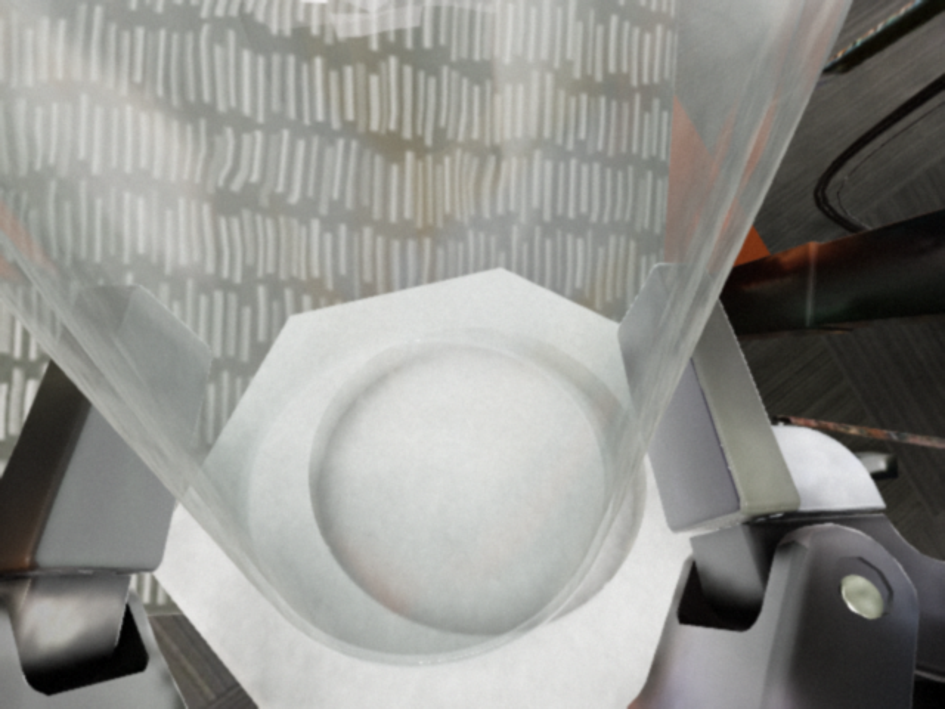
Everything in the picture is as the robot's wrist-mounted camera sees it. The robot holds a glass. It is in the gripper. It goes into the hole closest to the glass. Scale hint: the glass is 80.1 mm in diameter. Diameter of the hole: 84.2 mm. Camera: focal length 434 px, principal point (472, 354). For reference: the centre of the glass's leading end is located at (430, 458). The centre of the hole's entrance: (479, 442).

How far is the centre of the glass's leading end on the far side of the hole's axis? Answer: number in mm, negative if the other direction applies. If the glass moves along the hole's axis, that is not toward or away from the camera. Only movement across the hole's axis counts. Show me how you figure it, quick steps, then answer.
Leading end at (430, 458), hole at (479, 442)
Gap along the axis ≈ 7.8 mm
Pushed straight in, it lands at (431, 473)
Its miss has a component of 32.5 px to the near side
Scale that way ≈ 3.62 px/mm
Offset = 32.5 / 3.62 = 9.0 mm
Final answer: -9.0
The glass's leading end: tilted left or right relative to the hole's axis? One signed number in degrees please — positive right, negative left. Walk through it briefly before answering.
Leading end at (430, 458)
50 mm back along its center line: (411, 274)
If it were straight, that would be at (421, 286)
The difference has a component of 12.5 px left
At about 6.88 px/mm, that's 12.5 / 6.88 = 1.8 mm
Its rear end leans asin(1.8 / 50) = 2° that way, so its leading end points right
Final answer: +2
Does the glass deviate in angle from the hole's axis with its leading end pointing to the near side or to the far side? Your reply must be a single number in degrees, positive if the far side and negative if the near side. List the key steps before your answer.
Leading end at (430, 458)
50 mm back along its center line: (411, 274)
If it were straight, that would be at (421, 286)
The difference has a component of 13.1 px to the far side
At about 4.36 px/mm, that's 13.1 / 4.36 = 3.0 mm
Its rear end leans asin(3.0 / 50) = 3° that way, so its leading end points to the near side
Final answer: -3
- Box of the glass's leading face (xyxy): [245, 339, 608, 671]
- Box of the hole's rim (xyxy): [309, 328, 645, 634]
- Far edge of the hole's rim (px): (478, 327)
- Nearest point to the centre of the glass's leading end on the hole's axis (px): (481, 426)
